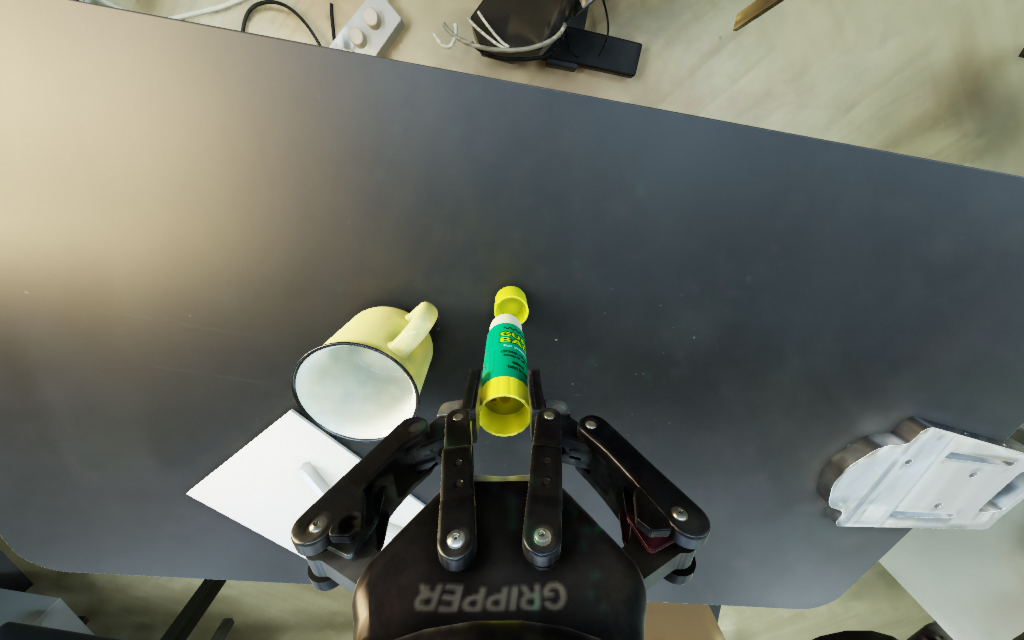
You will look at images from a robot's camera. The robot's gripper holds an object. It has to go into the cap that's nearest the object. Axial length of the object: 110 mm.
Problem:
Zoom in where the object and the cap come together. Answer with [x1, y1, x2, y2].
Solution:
[440, 270, 560, 390]
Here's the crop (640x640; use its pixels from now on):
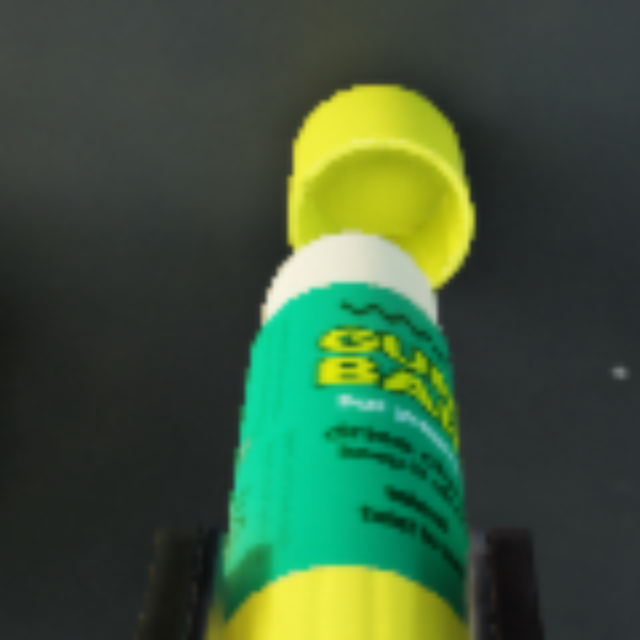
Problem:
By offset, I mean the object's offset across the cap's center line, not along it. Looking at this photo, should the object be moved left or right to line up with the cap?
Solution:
It should be moved right.
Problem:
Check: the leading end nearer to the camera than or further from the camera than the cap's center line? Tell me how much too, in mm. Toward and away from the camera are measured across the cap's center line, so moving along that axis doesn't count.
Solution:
Further, 7 mm
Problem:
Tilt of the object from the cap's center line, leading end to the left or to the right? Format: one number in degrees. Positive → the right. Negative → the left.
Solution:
+1
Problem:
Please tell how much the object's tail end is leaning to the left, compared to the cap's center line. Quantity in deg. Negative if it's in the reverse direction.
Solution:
+1
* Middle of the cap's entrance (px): x=380, y=223
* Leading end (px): x=351, y=301
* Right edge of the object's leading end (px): x=428, y=299
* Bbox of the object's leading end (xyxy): [274, 231, 428, 369]
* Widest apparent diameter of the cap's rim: 166 px
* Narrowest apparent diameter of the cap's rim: 150 px
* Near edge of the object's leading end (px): x=348, y=230
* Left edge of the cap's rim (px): x=297, y=226
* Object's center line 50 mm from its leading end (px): x=348, y=467
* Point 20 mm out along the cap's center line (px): x=383, y=274
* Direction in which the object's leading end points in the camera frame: [-0.01, -0.42, 0.91]
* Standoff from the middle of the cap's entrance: 15 mm
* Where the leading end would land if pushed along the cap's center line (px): x=350, y=261
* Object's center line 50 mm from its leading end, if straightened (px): x=354, y=465
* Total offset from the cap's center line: 9 mm
